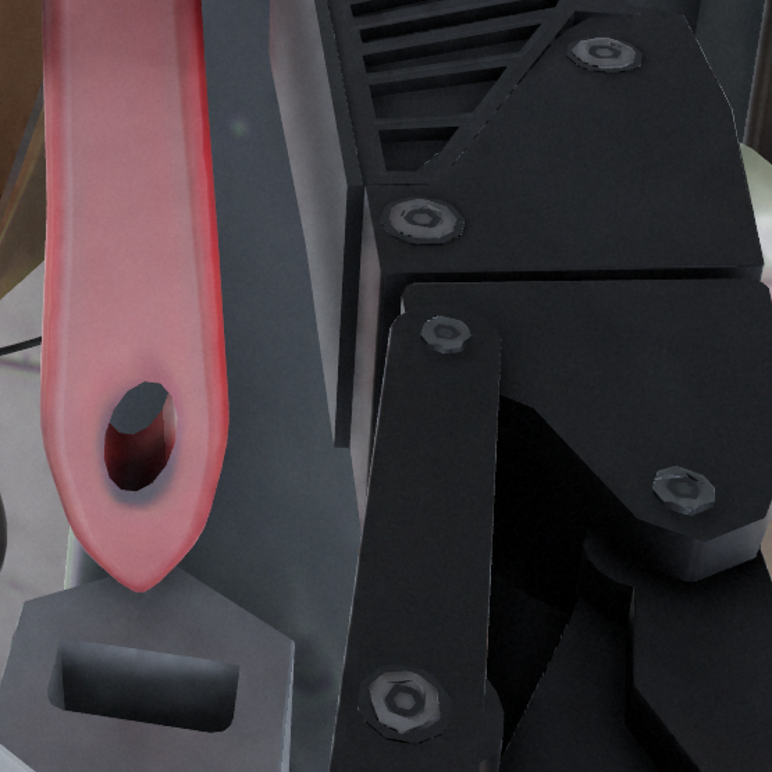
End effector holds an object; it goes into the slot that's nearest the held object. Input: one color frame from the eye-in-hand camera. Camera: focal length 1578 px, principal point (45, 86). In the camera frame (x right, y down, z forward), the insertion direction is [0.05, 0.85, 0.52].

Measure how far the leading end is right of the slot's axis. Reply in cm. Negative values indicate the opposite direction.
0.00
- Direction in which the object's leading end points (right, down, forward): [0.05, 0.85, 0.52]
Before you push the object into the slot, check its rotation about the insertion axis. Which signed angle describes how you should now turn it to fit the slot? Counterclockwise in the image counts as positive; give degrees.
-11.0°
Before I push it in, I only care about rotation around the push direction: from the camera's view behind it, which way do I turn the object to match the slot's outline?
Clockwise
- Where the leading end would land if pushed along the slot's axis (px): (140, 616)
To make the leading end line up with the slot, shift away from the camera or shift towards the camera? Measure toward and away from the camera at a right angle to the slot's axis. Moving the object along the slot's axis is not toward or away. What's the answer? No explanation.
Towards
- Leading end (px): (138, 570)
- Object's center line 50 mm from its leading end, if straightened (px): (129, 289)
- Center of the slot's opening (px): (142, 685)
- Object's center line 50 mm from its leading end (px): (130, 288)
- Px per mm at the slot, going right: 7.3
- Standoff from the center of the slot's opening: 0.95 cm
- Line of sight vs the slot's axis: 37.6°
